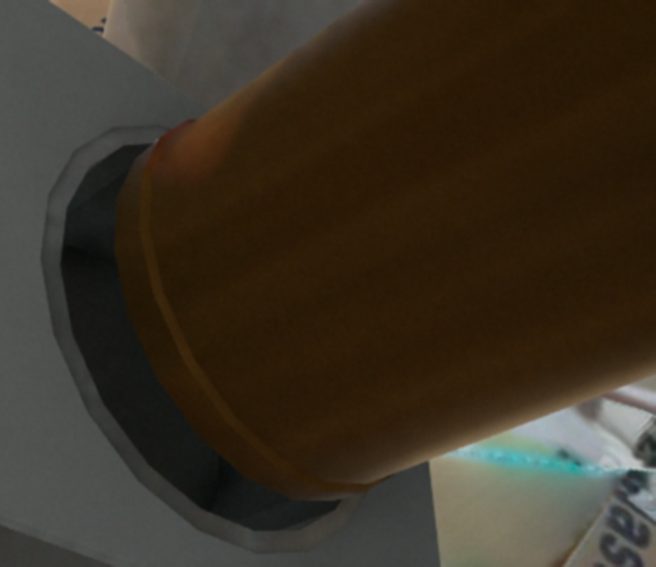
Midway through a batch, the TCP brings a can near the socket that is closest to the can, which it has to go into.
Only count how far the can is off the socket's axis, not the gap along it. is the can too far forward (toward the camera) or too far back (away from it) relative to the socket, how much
too far back, 8.0 mm
